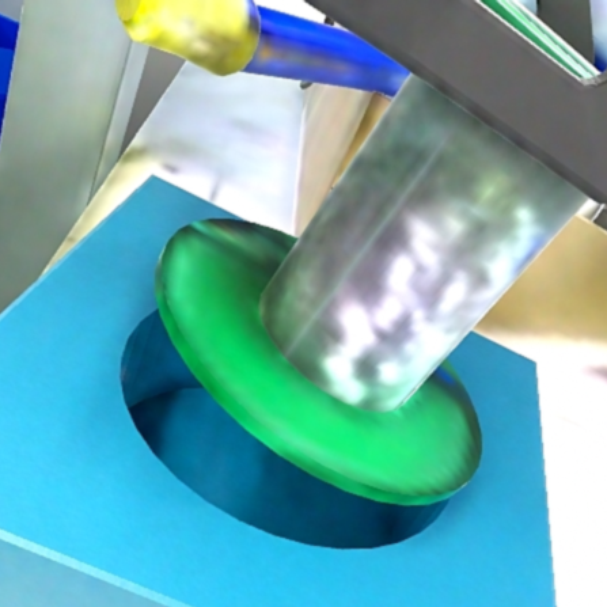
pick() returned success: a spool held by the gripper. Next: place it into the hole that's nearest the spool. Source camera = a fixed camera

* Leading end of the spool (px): [329, 354]
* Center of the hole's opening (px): [300, 404]
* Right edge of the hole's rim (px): [454, 484]
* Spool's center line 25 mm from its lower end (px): [397, 267]
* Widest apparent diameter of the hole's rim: 358 px
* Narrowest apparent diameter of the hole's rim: 221 px
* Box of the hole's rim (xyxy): [119, 293, 454, 549]
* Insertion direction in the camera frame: [-0.41, 0.68, 0.61]
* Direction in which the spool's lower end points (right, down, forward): [-0.56, 0.64, 0.52]
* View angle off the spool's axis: 62°
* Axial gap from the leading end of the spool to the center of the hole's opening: 16.0 mm
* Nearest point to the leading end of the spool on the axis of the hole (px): [327, 352]
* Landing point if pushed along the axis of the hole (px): [302, 406]
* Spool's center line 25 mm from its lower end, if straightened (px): [378, 259]
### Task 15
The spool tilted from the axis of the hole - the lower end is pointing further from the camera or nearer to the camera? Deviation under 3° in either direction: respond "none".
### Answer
Nearer
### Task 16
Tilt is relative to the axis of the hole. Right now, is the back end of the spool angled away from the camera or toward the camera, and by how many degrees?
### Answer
Away from the camera, 4 degrees
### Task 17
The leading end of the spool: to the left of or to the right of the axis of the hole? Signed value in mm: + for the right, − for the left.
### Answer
0.6
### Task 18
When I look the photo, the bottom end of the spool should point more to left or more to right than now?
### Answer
right
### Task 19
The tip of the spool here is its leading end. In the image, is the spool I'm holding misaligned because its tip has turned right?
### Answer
No
